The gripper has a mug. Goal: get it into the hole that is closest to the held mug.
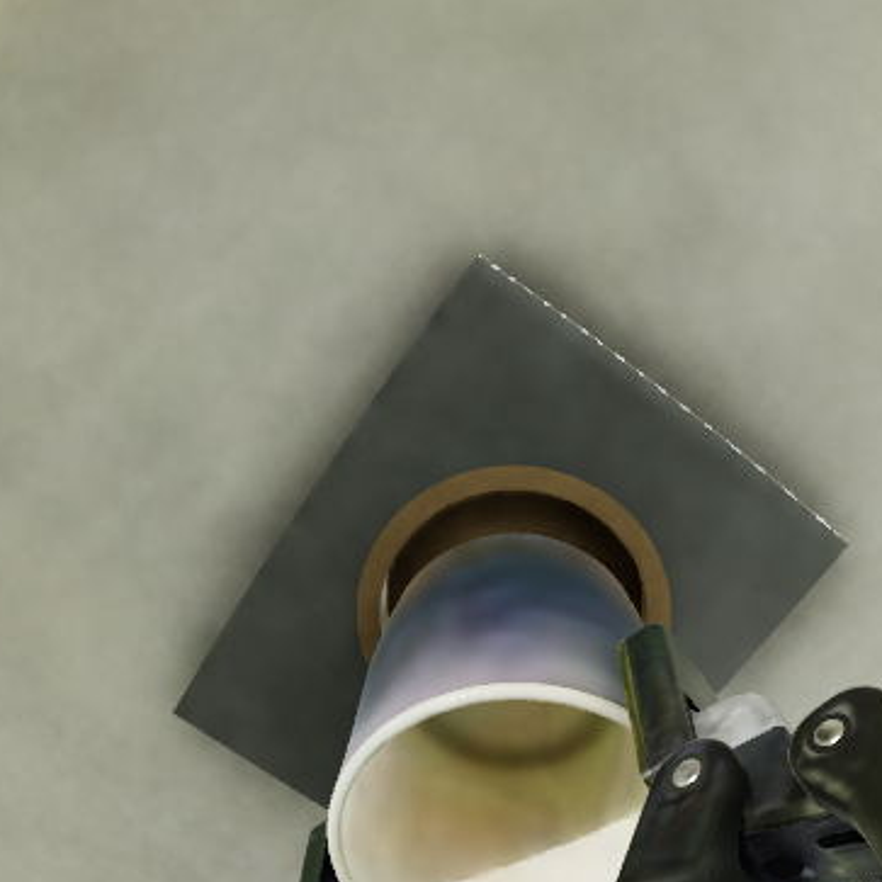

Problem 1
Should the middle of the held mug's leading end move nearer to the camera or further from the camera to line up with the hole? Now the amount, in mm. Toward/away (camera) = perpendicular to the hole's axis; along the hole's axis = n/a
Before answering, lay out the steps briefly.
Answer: Leading end at (514, 645), hole at (513, 620)
Gap along the axis ≈ 14.4 mm
Pushed straight in, it lands at (515, 622)
Its miss has a component of 1.3 px further from the camera
Scale that way ≈ 4.08 px/mm
Offset = 1.3 / 4.08 = 0.3 mm
So: 0.3 mm nearer

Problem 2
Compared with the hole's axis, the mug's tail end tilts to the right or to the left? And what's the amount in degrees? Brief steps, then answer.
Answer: Leading end at (514, 645)
50 mm back along its center line: (516, 787)
If it were straight, that would be at (511, 756)
The difference has a component of 5.4 px to the right
At about 5.8 px/mm, that's 5.4 / 5.8 = 0.9 mm
Its tail end leans asin(0.9 / 50) = 1° that way, so its leading end points to the left
So: 1 degree right

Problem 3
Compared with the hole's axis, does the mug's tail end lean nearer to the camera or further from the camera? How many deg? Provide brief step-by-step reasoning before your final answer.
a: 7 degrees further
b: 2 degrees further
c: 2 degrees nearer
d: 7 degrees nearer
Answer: Leading end at (514, 645)
50 mm back along its center line: (516, 787)
If it were straight, that would be at (511, 756)
The difference has a component of 32.7 px further from the camera
At about 5.06 px/mm, that's 32.7 / 5.06 = 6.5 mm
Its tail end leans asin(6.5 / 50) = 7° that way, so its leading end points nearer to the camera
So: a

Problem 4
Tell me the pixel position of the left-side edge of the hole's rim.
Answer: (380, 617)
